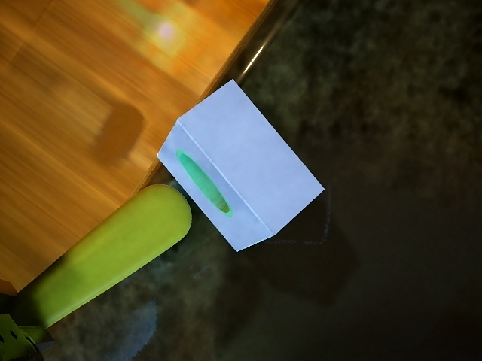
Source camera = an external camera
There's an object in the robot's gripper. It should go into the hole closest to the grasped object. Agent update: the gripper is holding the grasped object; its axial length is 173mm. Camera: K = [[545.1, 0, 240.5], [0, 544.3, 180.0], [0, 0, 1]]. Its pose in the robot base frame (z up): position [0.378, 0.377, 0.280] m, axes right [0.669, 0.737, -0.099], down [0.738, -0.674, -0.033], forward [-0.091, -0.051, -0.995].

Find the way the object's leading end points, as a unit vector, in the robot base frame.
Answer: [0.04, 0.89, -0.45]
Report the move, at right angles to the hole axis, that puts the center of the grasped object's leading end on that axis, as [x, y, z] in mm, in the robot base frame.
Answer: [0.1, -1.4, -2.8]
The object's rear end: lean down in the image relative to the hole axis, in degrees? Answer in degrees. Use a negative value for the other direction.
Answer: -3
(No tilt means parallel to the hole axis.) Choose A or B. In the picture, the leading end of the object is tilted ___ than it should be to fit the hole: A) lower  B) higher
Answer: A
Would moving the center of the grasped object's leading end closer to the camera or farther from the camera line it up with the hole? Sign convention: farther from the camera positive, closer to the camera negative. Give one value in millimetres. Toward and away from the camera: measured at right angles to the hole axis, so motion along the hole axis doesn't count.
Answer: 3.1
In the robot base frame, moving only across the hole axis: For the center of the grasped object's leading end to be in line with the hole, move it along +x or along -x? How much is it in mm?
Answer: 0.1 mm +x
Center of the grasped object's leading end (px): (184, 197)
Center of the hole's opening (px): (204, 183)
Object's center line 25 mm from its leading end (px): (130, 237)
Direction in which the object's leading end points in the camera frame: [0.73, -0.55, 0.40]
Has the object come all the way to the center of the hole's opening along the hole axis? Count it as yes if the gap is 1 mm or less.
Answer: No
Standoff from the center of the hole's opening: 10.9 mm
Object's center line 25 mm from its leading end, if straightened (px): (131, 240)
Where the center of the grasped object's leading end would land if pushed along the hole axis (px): (205, 180)
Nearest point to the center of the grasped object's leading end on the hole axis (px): (183, 200)
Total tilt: 3 degrees
